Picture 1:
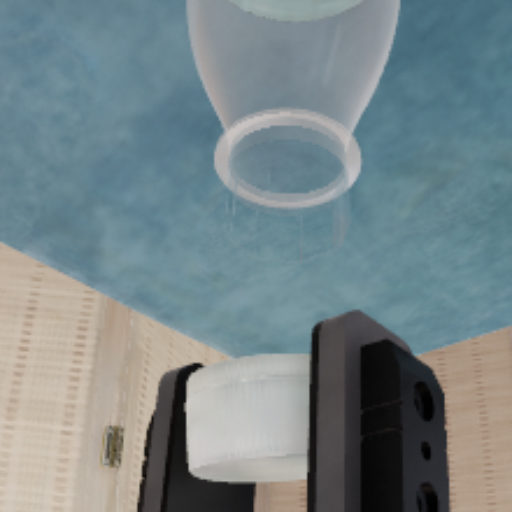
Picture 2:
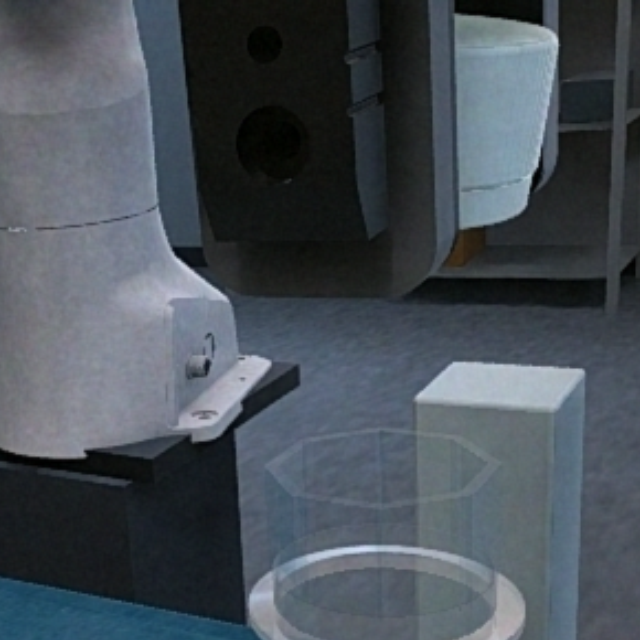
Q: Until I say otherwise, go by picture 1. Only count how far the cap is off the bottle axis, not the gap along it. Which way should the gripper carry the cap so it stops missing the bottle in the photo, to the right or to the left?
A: It should carry it to the right.

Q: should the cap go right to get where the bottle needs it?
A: yes

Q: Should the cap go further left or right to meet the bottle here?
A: right

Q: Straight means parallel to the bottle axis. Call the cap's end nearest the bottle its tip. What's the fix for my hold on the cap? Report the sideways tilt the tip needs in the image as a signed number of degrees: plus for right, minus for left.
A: 5°

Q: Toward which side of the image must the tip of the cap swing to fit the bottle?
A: Right

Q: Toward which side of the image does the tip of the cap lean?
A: Left

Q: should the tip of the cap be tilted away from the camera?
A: yes

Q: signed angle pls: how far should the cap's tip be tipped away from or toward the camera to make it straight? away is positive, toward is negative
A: +7°

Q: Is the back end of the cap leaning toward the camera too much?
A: No

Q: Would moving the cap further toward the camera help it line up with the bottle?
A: Yes
